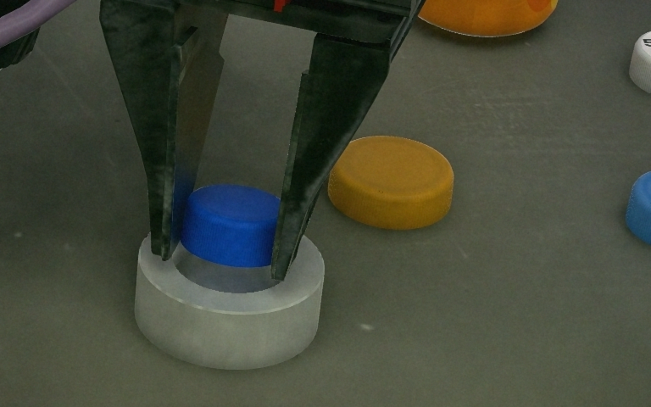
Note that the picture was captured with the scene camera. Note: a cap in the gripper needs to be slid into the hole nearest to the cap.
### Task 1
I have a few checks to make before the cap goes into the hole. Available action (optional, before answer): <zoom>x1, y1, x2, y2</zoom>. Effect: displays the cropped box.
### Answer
<zoom>120, 170, 340, 390</zoom>
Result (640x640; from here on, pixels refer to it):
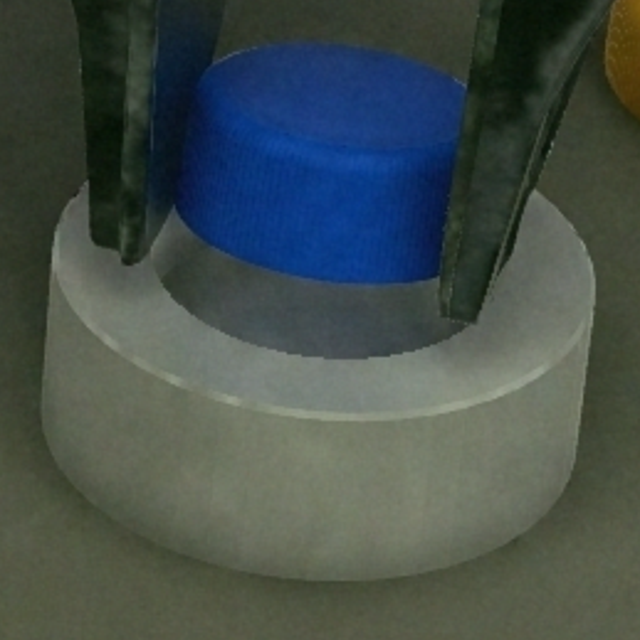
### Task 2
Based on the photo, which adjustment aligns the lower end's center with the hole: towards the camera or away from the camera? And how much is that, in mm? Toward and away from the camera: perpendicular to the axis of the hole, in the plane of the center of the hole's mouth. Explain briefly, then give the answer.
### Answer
Lower end at [329, 219], hole at [325, 260]
Gap along the axis ≈ 4.6 mm
Pushed straight in, it lands at [325, 257]
Its miss has a component of 2.6 px away from the camera
Scale that way ≈ 5.48 px/mm
Offset = 2.6 / 5.48 = 0.5 mm
Answer: 0.5 mm towards
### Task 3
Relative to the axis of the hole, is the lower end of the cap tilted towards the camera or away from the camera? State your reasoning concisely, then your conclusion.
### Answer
If it were straight, the cap would be seen about 57° from end-on
It's seen about 67° from end-on
Its rear end leans 67 - 57 = 10° away from the camera, so its lower end points towards the camera
Answer: towards
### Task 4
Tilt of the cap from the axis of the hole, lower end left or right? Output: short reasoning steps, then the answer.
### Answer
Lower end at [329, 219]
10 mm back along its center line: [342, 127]
If it were straight, that would be at [337, 135]
The difference has a component of 4.2 px right
At about 10.1 px/mm, that's 4.2 / 10.1 = 0.4 mm
Its rear end leans asin(0.4 / 10) = 2° that way, so its lower end points left
Answer: left
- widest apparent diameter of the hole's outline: 347 px
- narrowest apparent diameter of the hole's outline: 190 px
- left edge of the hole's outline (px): [152, 243]
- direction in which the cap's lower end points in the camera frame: [-0.15, 0.92, 0.37]
